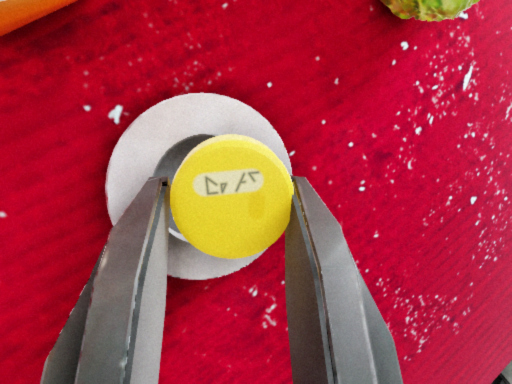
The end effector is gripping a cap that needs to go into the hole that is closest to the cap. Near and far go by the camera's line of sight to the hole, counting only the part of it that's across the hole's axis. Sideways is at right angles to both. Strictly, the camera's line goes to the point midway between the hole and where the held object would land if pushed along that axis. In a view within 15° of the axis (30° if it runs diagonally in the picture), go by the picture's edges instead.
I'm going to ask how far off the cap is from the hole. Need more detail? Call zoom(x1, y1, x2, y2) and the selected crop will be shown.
zoom(70, 40, 360, 330)
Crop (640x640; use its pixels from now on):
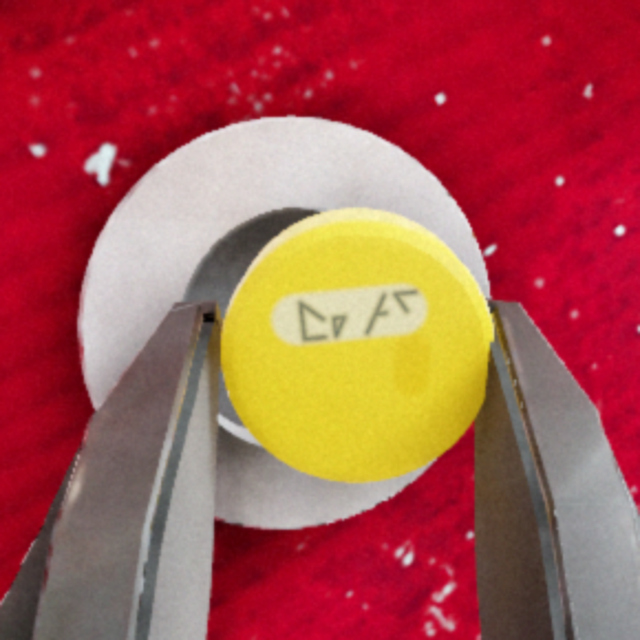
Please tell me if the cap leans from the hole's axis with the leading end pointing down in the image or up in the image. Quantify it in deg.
13° up
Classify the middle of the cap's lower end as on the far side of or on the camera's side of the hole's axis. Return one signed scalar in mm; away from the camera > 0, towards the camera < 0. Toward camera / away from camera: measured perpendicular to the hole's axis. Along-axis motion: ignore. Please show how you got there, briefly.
Leading end at (358, 332), hole at (308, 332)
Gap along the axis ≈ 4.7 mm
Pushed straight in, it lands at (348, 328)
Its miss has a component of 32.8 px away from the camera
Scale that way ≈ 7.34 px/mm
Offset = 32.8 / 7.34 = 4.5 mm
Answer: 4.5
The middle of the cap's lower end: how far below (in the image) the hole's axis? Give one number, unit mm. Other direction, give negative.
-3.1
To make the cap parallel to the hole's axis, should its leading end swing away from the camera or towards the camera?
towards
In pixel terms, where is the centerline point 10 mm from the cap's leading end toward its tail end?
(360, 355)
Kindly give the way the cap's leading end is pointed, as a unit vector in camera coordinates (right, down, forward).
[-0.10, -0.26, 0.96]
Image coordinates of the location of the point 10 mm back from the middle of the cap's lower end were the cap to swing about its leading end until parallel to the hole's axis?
(383, 345)
